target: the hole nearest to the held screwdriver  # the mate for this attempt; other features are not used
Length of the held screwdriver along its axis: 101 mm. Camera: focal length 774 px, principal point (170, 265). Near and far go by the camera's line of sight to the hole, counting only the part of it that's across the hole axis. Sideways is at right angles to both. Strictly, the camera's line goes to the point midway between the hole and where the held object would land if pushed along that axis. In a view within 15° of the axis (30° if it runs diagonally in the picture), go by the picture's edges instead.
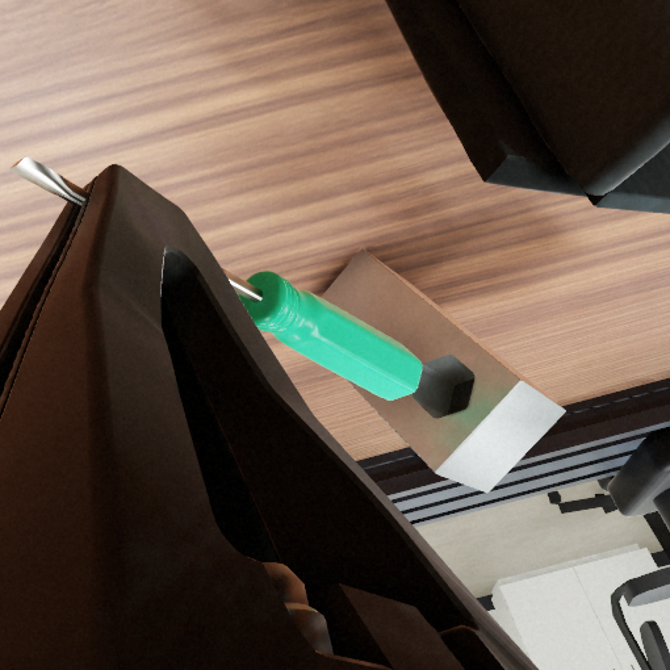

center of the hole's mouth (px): (443, 386)
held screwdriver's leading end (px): (401, 376)
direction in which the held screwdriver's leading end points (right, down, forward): [0.65, 0.35, 0.68]
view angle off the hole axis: 26°
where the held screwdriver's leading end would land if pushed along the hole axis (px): (431, 391)
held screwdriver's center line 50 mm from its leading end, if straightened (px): (262, 301)
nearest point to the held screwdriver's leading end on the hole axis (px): (413, 369)
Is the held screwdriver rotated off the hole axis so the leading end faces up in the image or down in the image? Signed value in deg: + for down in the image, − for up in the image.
0
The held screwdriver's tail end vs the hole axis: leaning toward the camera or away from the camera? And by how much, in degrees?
0°
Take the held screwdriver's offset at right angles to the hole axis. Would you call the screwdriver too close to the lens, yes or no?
No
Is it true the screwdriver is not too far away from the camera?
No
